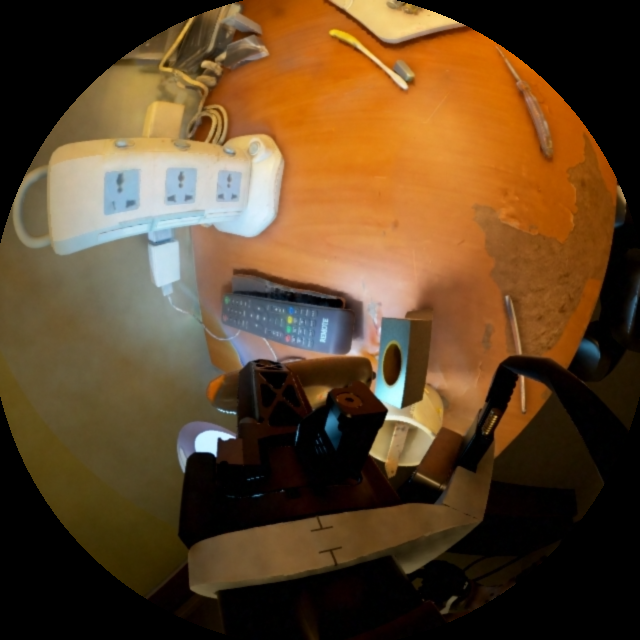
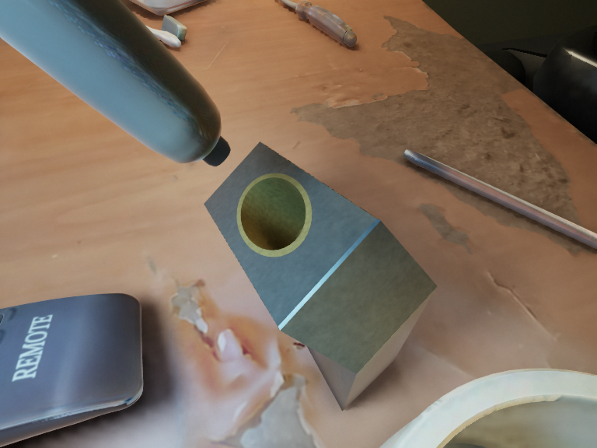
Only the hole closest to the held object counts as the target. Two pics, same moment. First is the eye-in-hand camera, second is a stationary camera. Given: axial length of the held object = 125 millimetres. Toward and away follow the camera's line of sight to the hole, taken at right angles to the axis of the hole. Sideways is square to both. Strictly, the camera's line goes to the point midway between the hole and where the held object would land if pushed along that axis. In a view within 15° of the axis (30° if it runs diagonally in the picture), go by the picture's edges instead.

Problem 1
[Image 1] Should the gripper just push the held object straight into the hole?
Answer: No. Move the held object 5.7 mm toward the top of the picture. Then push it straight in.
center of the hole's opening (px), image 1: (391, 365)
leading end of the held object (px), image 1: (373, 375)
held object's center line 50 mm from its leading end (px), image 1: (320, 383)
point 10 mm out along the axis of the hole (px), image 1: (384, 366)
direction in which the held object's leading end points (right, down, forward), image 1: [0.86, 0.02, 0.51]
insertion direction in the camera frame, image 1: [0.86, 0.02, 0.51]
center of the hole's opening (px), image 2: (270, 210)
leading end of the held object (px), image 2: (221, 156)
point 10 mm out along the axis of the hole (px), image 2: (247, 191)
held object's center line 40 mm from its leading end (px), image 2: (67, 21)
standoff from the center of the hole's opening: 24.7 mm
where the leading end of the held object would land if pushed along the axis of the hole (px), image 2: (282, 210)
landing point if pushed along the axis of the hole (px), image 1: (393, 371)

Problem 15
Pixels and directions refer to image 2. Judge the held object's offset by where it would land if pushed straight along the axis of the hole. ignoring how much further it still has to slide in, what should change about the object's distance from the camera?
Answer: make it farther
